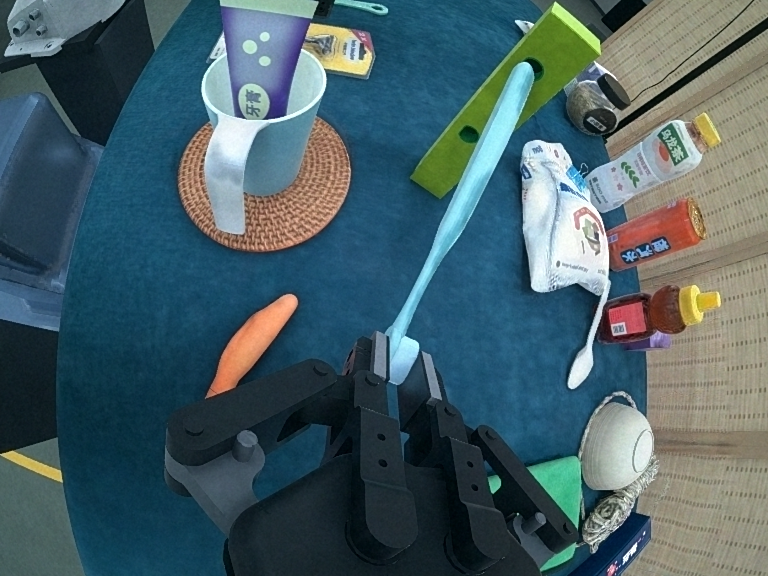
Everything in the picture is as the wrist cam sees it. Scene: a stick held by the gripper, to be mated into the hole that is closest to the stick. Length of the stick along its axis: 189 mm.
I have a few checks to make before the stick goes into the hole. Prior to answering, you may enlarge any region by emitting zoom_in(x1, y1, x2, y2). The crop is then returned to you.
zoom_in(450, 0, 600, 150)
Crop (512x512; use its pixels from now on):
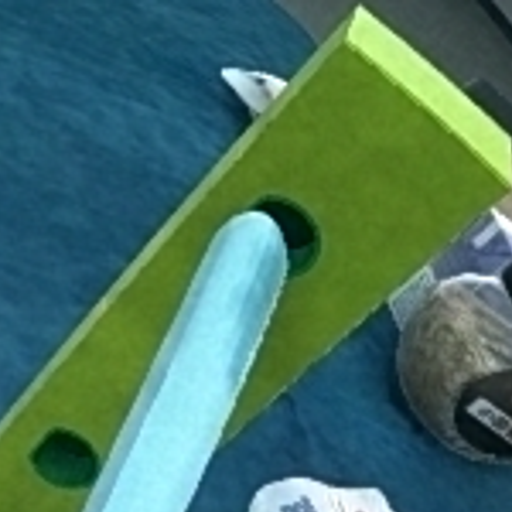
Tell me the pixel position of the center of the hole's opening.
(274, 237)
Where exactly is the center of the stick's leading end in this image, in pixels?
(259, 226)
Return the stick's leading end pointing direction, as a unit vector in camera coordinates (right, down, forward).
[0.45, -0.89, -0.05]
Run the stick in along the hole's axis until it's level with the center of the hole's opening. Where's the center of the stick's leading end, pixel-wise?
(271, 198)
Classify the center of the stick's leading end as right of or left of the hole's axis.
Left
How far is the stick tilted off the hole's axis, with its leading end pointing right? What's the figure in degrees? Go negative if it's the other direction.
1
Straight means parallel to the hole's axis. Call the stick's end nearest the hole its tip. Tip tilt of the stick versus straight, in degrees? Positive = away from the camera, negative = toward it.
-23°
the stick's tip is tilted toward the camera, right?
yes
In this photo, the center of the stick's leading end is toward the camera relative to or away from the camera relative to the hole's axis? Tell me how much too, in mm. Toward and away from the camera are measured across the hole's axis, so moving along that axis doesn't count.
Toward, 7.4 mm
